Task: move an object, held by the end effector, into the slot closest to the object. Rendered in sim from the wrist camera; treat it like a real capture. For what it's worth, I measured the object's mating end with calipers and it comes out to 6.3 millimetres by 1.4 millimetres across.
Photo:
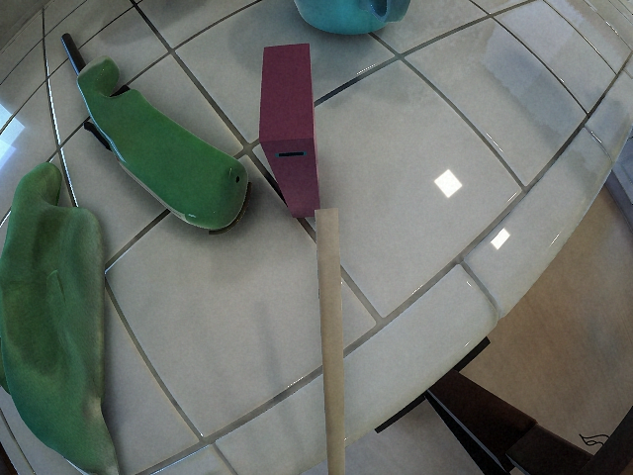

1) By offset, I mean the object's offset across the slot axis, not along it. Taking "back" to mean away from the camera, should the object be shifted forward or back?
forward
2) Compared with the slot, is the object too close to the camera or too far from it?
Too far
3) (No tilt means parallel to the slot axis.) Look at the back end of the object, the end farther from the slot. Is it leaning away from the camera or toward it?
Away
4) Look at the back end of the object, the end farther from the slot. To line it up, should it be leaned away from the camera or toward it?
Toward it
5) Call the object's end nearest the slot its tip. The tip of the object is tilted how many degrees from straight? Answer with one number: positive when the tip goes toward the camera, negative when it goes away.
+16°
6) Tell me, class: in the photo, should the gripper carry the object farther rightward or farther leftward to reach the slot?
It should carry it farther leftward.
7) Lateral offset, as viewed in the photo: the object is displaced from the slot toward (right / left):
Right
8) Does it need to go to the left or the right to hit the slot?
left
